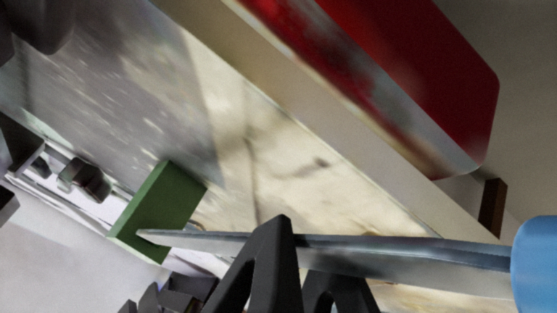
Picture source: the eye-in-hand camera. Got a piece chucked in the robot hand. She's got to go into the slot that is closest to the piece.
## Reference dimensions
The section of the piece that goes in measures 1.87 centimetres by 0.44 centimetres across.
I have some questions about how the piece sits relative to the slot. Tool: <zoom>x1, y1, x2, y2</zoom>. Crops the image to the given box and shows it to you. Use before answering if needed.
<zoom>100, 180, 200, 280</zoom>
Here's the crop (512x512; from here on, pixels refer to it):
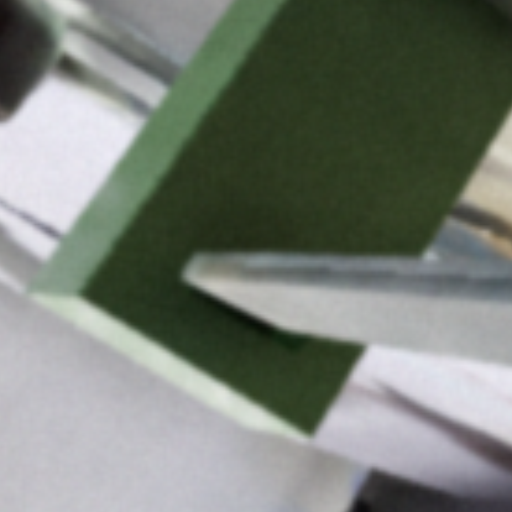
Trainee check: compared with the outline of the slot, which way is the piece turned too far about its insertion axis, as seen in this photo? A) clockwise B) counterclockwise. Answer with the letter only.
B
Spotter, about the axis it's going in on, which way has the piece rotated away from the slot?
Counterclockwise
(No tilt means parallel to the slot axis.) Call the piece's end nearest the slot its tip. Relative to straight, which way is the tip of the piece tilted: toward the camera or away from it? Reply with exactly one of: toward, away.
away
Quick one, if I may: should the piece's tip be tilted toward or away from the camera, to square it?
Toward
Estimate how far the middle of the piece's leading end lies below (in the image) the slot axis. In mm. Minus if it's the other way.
-1.7
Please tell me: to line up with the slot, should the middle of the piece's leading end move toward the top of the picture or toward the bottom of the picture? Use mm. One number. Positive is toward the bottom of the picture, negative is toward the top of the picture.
+1.7
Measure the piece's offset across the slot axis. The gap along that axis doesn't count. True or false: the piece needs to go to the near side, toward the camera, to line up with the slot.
False
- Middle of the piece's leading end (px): [242, 292]
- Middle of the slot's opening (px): [254, 304]
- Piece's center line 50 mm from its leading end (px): [340, 302]
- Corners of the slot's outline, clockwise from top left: [209, 251], [320, 321], [297, 357], [185, 287]
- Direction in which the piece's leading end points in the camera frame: [-0.53, 0.15, 0.83]
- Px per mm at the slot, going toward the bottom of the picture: 6.9
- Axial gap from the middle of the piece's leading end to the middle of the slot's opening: 6.6 mm
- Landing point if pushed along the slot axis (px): [227, 291]
